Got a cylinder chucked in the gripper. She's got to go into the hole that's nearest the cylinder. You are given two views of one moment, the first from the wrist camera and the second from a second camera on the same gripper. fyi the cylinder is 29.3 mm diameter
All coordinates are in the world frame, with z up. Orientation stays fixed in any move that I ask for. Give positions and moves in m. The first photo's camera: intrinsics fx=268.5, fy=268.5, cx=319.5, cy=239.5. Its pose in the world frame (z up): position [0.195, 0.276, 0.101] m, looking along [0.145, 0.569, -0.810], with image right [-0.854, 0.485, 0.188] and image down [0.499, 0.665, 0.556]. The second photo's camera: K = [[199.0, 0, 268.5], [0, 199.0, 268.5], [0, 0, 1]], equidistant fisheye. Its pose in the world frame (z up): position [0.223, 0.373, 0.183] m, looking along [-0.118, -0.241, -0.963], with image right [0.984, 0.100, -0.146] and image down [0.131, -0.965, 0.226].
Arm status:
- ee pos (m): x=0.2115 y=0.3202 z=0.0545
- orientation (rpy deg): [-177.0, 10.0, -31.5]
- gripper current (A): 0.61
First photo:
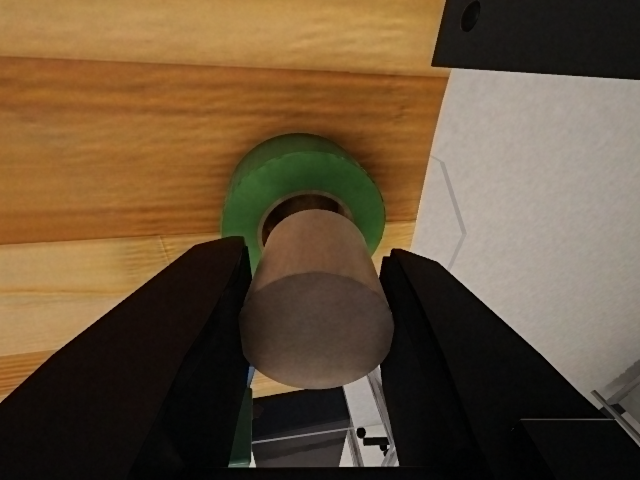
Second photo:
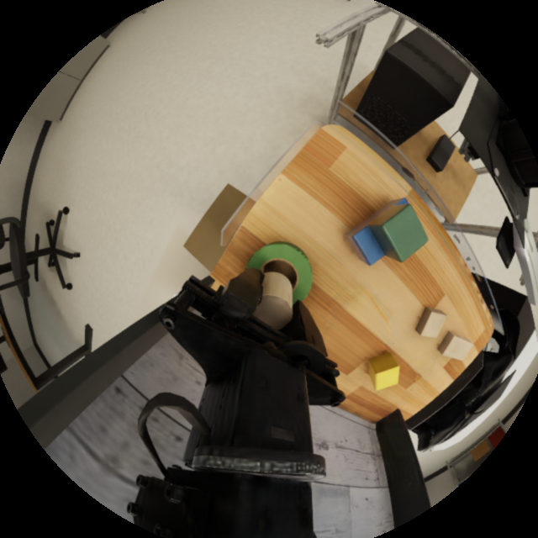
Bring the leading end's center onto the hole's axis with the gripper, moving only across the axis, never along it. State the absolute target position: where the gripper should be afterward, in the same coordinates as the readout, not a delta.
x=0.2134 y=0.3238 z=0.0545
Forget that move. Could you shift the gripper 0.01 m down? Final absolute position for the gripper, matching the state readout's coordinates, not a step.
x=0.2115 y=0.3202 z=0.0445
